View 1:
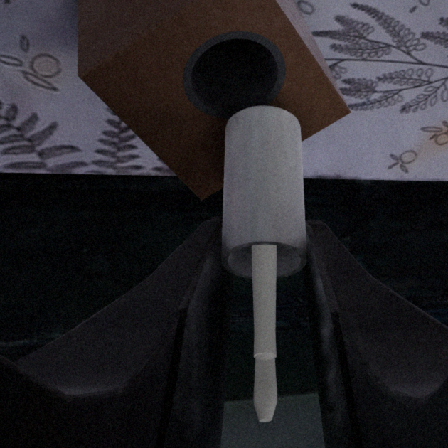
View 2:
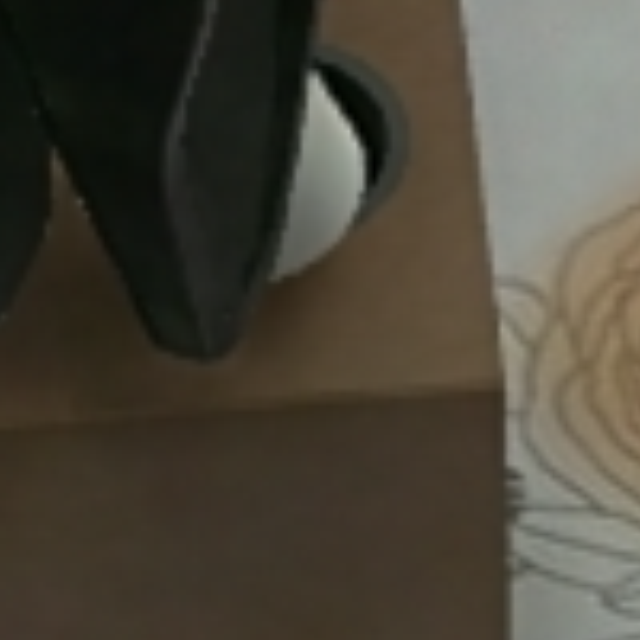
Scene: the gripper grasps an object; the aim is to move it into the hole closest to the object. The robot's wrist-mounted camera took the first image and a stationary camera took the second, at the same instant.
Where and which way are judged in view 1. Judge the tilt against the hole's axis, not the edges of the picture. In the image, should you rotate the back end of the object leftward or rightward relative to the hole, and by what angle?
Rightward, 14°
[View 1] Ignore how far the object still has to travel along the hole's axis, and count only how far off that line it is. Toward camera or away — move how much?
9.9 mm toward the camera.
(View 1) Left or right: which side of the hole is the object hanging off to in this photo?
right
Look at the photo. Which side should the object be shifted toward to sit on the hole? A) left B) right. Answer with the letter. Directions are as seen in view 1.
A
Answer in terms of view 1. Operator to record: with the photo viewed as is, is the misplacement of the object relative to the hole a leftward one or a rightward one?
Rightward
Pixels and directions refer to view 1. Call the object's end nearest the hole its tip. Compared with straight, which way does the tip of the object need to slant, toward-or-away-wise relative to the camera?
Away from the camera
